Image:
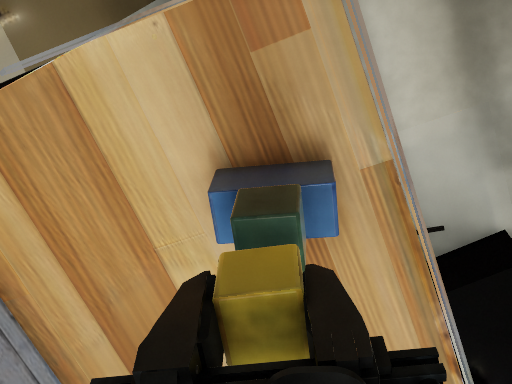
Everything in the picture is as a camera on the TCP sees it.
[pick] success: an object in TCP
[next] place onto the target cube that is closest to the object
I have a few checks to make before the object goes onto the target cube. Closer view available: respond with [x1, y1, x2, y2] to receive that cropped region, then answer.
[170, 190, 360, 380]
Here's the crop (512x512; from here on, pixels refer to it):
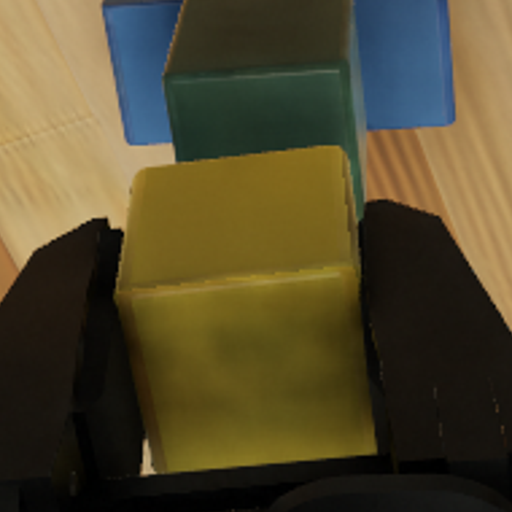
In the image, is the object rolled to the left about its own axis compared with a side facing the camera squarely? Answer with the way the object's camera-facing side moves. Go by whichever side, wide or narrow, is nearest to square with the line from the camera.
yes
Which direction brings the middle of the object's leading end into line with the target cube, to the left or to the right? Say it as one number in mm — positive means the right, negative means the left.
0.1
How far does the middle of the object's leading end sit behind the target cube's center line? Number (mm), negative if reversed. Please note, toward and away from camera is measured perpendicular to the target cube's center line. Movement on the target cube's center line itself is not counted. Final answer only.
0.3
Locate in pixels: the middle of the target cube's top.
(265, 155)
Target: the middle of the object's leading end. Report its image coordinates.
(253, 244)
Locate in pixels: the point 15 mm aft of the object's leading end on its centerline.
(252, 309)
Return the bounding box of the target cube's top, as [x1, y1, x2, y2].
[159, 61, 366, 241]
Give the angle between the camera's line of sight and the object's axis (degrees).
34 degrees
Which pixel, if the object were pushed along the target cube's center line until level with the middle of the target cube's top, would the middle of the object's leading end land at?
(264, 156)
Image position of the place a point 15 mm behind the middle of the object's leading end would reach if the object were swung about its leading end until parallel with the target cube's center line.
(245, 310)
